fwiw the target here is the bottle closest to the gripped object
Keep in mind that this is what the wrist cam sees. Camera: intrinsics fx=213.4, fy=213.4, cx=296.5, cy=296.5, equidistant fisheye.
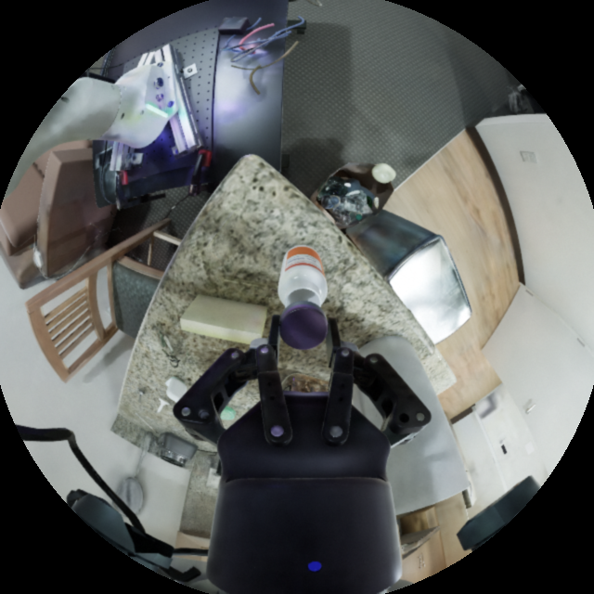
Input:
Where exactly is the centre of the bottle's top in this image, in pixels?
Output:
(303, 303)
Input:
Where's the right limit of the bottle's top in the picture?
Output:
(321, 303)
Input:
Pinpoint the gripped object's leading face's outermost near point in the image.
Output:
(302, 300)
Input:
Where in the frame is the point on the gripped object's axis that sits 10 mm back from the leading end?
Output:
(303, 328)
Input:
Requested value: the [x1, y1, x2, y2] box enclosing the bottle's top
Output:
[284, 287, 321, 318]
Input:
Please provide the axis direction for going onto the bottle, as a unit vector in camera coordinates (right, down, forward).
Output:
[0.01, -0.52, 0.86]
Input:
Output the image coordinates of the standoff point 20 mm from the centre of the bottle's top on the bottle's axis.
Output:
(303, 316)
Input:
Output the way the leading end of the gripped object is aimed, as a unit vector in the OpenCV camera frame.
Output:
[-0.01, -0.37, 0.93]
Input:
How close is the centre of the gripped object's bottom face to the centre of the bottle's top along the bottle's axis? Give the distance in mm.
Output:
22 mm
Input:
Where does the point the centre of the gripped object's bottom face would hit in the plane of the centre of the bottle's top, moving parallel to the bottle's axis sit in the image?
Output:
(302, 307)
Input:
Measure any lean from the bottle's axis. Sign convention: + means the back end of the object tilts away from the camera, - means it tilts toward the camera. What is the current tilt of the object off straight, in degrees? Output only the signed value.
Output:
-9
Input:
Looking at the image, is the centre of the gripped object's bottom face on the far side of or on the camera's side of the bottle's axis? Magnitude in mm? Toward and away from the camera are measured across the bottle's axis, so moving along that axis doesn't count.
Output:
Far side, 4 mm
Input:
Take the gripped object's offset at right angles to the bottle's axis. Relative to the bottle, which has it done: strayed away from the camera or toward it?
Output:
away
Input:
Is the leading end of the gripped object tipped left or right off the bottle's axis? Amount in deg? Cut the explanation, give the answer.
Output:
Left, 2°
